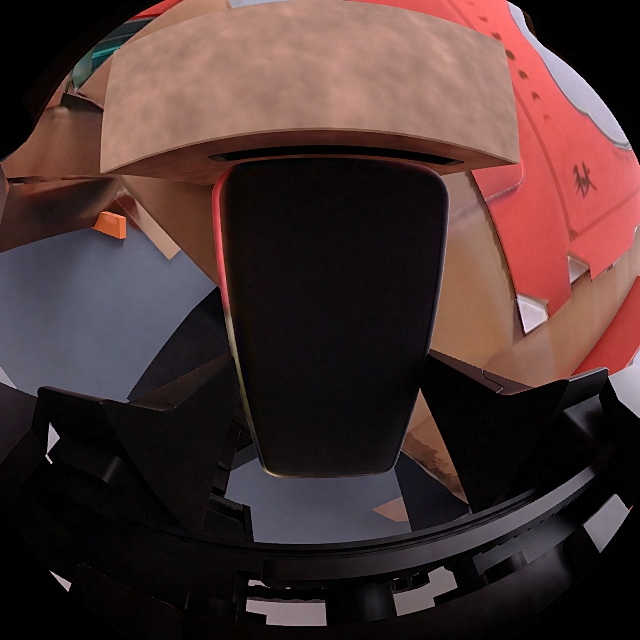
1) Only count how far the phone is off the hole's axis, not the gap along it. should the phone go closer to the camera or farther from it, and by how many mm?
farther from the camera, 4 mm
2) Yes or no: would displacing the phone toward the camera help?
No
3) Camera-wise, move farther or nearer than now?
Farther
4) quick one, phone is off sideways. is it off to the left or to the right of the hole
to the left
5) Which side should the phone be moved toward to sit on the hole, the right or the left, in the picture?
right
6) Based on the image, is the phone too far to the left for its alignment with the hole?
Yes
